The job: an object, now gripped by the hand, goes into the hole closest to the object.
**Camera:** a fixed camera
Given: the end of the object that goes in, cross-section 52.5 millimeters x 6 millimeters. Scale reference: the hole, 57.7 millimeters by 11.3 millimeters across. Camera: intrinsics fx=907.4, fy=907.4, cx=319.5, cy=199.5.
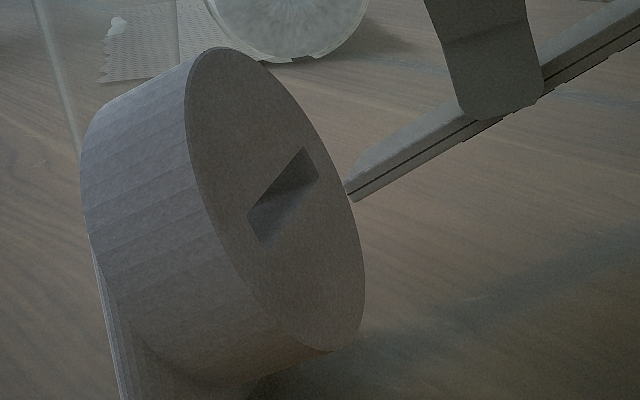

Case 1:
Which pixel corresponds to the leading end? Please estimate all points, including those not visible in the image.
[356, 176]
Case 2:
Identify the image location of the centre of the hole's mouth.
[286, 194]
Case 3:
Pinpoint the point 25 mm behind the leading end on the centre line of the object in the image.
[439, 128]
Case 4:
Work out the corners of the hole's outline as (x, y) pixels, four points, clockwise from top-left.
[303, 145], [320, 176], [266, 253], [245, 215]
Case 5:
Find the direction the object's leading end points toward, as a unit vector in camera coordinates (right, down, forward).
[-0.84, 0.48, 0.26]
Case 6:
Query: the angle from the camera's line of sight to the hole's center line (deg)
66
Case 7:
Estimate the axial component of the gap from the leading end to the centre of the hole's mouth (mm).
25
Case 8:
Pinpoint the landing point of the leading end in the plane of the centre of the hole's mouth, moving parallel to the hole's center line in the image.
[278, 210]
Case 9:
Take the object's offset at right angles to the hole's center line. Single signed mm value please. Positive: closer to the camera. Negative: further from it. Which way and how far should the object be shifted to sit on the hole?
-10
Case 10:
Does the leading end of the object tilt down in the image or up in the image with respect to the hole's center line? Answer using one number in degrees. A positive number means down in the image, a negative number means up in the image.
6
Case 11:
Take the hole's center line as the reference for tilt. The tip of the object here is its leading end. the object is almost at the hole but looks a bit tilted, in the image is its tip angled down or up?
its tip is angled down.
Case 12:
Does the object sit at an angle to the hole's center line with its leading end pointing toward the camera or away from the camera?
Toward
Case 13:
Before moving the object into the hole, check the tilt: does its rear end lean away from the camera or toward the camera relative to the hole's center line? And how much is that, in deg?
7° away
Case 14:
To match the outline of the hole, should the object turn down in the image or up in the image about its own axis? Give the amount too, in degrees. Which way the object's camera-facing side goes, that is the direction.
6° down
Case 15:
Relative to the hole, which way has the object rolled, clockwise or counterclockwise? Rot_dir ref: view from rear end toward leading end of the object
Clockwise
